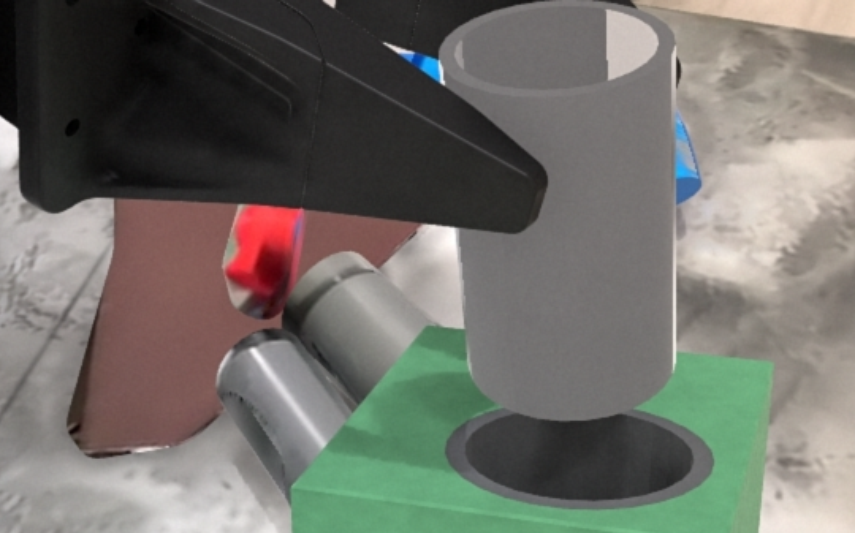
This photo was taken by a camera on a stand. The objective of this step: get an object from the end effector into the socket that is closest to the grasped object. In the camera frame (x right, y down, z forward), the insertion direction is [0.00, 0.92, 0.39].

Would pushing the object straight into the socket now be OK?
No. Swing the object's tail end 4 degrees right and 15 degrees away from the camera, pivoting on its leading end. Shift the object 0.19 cm right. Then push it straight in.
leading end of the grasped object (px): [571, 360]
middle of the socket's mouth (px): [578, 451]
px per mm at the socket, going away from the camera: 2.5
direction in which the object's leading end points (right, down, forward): [0.10, 0.79, 0.60]
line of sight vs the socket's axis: 65 degrees

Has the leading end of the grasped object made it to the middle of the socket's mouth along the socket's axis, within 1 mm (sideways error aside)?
no
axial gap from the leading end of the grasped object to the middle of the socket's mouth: 1.72 cm
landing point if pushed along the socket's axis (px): [567, 452]
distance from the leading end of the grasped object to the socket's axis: 0.20 cm
